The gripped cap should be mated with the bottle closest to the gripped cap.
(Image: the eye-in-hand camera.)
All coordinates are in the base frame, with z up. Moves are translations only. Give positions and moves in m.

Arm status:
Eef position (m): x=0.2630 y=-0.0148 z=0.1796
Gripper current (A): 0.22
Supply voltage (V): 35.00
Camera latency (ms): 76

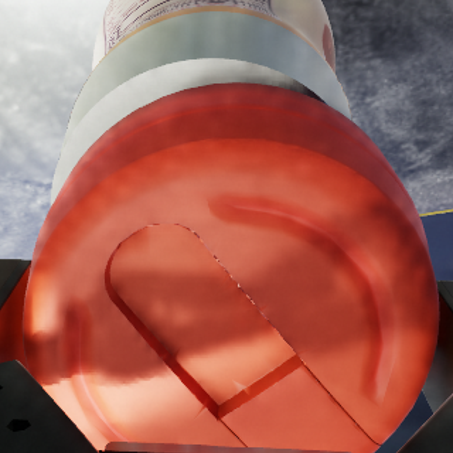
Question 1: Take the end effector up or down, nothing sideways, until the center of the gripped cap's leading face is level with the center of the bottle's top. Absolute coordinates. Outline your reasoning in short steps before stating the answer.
Now at x=0.2630 y=-0.0148 z=0.1796
Move by x=0.0000 y=0.0000 z=-0.0087
x: 0.2630 + 0.0000 = 0.2630
y: -0.0148 + 0.0000 = -0.0148
z: 0.1796 - 0.0087 = 0.1709
Final answer: x=0.2630 y=-0.0148 z=0.1709
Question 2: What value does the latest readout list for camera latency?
76 ms
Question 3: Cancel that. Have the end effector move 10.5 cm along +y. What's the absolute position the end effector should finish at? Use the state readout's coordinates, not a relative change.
x=0.2630 y=0.0902 z=0.1796
